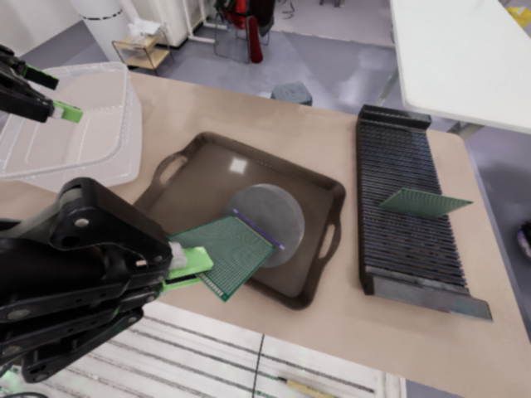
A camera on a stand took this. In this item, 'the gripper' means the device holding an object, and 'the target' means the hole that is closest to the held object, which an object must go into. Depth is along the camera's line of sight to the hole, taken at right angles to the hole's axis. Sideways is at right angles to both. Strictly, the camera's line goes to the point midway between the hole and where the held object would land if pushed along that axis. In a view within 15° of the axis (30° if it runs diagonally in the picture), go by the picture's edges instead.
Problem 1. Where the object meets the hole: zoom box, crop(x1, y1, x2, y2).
crop(200, 200, 320, 320)
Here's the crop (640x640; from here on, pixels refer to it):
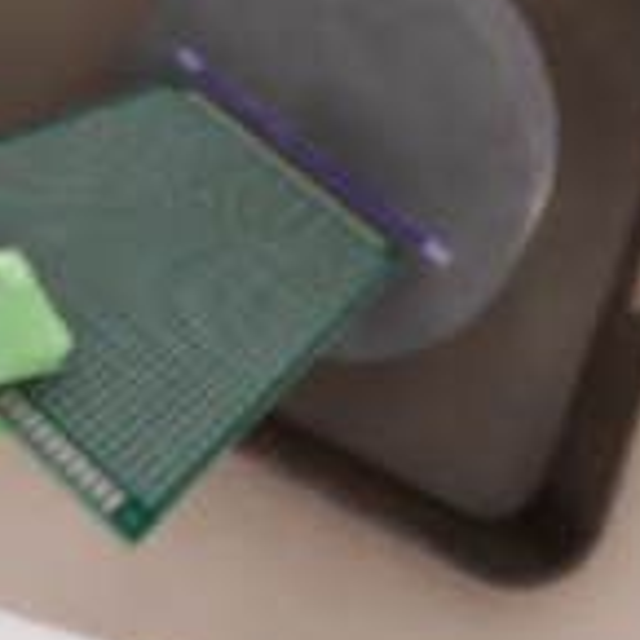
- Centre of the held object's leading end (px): [286, 164]
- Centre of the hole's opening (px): [308, 152]
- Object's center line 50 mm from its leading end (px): [187, 224]
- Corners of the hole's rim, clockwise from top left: [200, 62], [429, 239], [422, 248], [195, 71]
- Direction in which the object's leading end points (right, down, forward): [0.39, -0.11, 0.92]
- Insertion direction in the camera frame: [0.38, -0.18, 0.91]
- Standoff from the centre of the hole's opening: 12.1 mm
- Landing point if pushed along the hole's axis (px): [305, 150]
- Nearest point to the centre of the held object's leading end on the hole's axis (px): [289, 167]
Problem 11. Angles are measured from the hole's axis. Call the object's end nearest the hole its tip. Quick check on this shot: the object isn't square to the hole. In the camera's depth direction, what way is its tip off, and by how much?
Away from the camera, 3°
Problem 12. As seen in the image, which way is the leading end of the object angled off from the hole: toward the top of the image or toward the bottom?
bottom
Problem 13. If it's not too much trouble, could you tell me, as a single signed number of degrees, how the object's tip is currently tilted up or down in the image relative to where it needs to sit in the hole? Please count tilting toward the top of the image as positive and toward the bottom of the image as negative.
-3°
